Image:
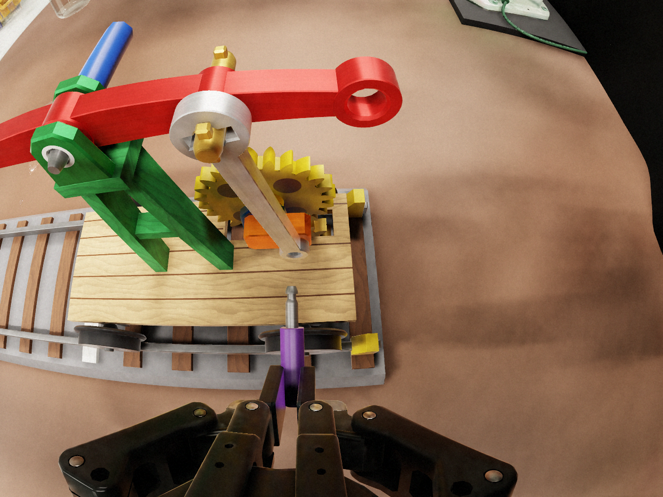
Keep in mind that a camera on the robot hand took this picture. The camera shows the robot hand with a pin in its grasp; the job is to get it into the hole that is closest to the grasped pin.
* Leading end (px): [291, 286]
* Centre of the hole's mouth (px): [294, 255]
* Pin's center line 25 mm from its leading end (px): [292, 338]
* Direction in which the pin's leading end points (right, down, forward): [-0.01, -0.99, 0.13]
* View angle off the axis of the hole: 71 degrees
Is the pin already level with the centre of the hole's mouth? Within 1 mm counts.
No
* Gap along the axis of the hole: 1.7 cm
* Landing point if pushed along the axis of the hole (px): [290, 252]
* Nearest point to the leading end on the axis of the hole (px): [295, 287]
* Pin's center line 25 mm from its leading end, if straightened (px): [293, 338]
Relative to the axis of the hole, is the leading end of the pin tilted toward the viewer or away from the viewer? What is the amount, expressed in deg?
13 degrees toward
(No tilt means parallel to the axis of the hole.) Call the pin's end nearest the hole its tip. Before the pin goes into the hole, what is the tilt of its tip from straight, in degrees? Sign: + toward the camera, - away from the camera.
+13°
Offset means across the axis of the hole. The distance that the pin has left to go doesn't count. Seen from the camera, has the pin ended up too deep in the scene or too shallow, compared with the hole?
Too shallow
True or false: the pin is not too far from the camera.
True
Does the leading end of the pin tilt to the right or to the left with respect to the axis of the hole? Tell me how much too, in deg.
1 degree right
